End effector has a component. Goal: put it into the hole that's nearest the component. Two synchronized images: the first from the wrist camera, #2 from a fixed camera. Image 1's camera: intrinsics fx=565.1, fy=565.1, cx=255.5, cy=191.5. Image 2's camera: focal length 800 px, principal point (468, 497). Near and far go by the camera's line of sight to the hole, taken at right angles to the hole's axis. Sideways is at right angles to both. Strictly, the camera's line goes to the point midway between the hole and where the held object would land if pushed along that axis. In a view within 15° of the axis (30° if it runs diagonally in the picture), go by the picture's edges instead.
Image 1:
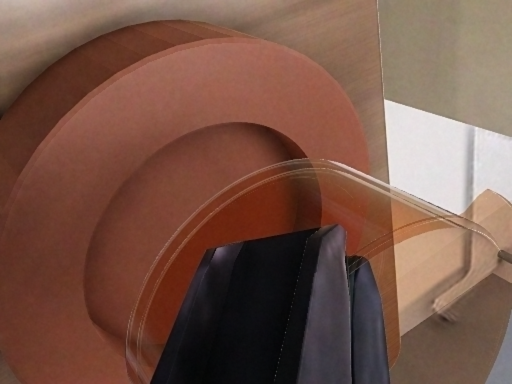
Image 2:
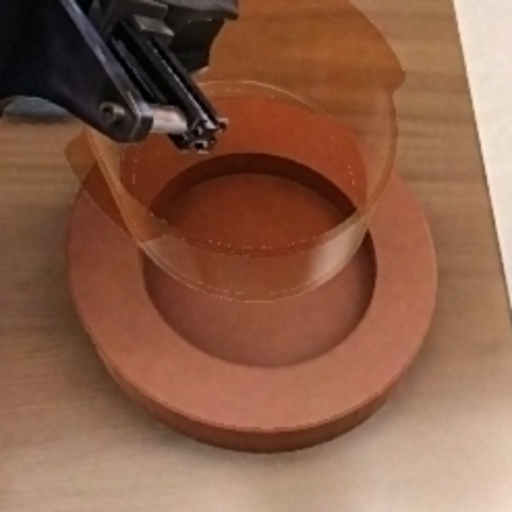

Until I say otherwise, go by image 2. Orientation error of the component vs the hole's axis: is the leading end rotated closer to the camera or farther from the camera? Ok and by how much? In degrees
1° farther

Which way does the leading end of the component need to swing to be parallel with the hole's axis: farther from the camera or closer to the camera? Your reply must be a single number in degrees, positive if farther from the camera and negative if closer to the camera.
-1

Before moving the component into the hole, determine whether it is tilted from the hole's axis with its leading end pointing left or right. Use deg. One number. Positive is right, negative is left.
0

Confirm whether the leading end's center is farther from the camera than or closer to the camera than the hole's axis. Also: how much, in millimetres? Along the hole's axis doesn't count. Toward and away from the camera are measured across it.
6.4 mm farther

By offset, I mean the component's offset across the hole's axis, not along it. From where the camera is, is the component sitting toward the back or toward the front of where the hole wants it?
back
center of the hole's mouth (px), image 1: (217, 252)
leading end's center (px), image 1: (269, 301)
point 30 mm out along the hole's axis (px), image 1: (273, 303)
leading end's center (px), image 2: (248, 187)
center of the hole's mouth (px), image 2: (261, 257)
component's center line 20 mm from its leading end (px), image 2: (247, 152)
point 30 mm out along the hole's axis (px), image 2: (261, 214)
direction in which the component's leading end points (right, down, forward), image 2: [-0.25, 0.16, 0.96]
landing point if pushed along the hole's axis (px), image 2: (249, 240)
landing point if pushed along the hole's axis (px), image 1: (202, 241)
